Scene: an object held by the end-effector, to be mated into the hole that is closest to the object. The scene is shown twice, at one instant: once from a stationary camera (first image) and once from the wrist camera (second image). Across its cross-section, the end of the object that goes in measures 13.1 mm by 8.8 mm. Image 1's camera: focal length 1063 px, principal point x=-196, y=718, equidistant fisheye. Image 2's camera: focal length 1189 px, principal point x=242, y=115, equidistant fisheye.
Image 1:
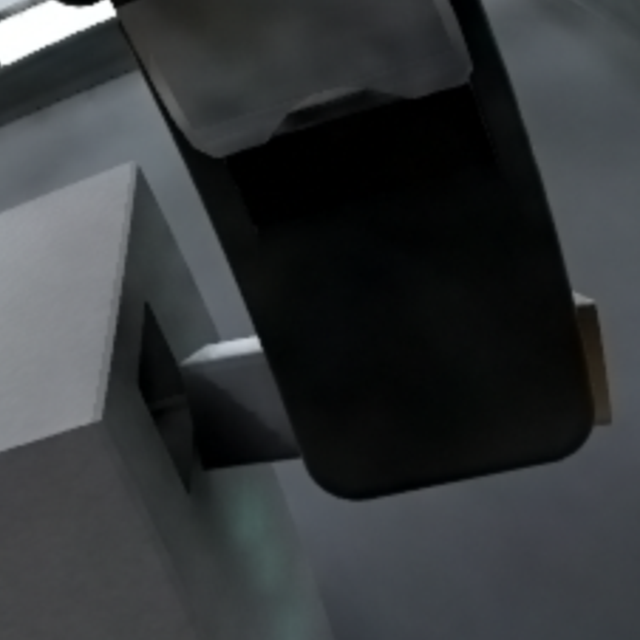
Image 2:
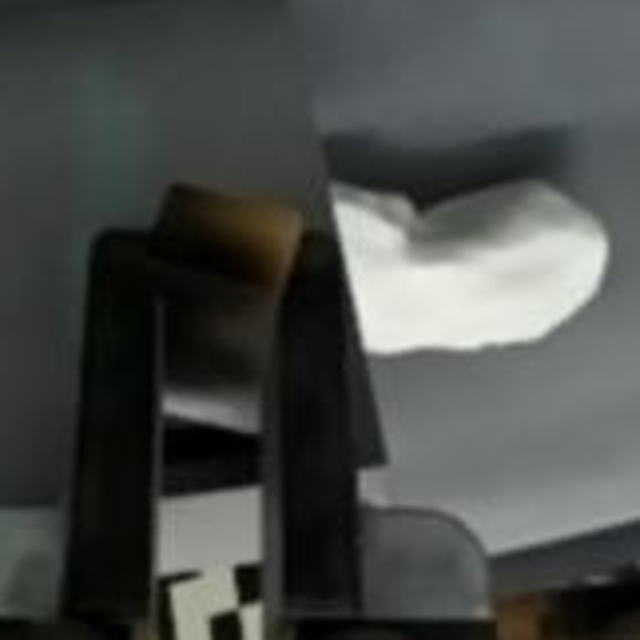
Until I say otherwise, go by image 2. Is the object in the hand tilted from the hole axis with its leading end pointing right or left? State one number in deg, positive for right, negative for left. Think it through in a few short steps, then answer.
Leading end at x=214, y=389
30 mm back along its center line: x=225, y=244
If it were straight, that would be at x=206, y=274
The difference has a component of 21.3 px right
At about 10.8 px/mm, that's 21.3 / 10.8 = 2.0 mm
Its tail end leans asin(2.0 / 30) = 4° that way, so its leading end points left
Answer: -4
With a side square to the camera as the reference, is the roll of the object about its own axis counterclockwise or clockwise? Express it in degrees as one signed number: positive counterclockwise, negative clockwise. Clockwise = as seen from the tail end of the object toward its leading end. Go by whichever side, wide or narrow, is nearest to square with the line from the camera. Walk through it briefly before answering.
Across its leading end, its midline runs from x=159, y=375 to x=269, y=403
Square to the camera, that would run from x=157, y=384 to x=271, y=394
So it's rolled about 11° clockwise
Answer: -11
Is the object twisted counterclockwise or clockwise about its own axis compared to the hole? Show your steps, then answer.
Across its leading end, its midline runs from x=159, y=375 to x=269, y=403
Matched to the hole, that would run from x=157, y=395 to x=270, y=383
So it's rolled about 23° clockwise
Answer: clockwise
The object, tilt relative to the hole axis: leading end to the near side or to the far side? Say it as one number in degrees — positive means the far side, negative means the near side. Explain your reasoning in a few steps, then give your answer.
Leading end at x=214, y=389
30 mm back along its center line: x=225, y=244
If it were straight, that would be at x=206, y=274
The difference has a component of 29.3 px to the far side
At about 9.6 px/mm, that's 29.3 / 9.6 = 3.1 mm
Its tail end leans asin(3.1 / 30) = 6° that way, so its leading end points to the near side
Answer: -6
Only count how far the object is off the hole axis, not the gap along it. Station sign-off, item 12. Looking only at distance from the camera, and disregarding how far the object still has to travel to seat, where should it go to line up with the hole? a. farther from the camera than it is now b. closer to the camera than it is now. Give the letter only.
b
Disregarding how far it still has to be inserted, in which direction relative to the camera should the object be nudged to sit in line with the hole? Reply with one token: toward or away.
toward
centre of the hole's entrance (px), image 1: x=168, y=393
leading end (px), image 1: x=206, y=404
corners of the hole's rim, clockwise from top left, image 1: x=145, y=297, x=193, y=400, x=190, y=499, x=136, y=385
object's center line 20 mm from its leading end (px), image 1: x=447, y=371
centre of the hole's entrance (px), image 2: x=214, y=412
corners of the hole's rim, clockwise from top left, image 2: x=143, y=378, x=271, y=360, x=287, y=447, x=154, y=466
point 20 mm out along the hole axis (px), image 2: x=209, y=346
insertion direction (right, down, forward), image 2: [0.00, 0.56, 0.83]
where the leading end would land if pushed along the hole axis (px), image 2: x=214, y=397
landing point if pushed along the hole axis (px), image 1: x=176, y=413
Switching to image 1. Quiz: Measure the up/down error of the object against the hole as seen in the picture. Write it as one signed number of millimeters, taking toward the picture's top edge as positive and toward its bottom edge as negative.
-1.8 mm
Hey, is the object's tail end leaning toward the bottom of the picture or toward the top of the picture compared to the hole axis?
down
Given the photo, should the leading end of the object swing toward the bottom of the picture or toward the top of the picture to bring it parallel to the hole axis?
down
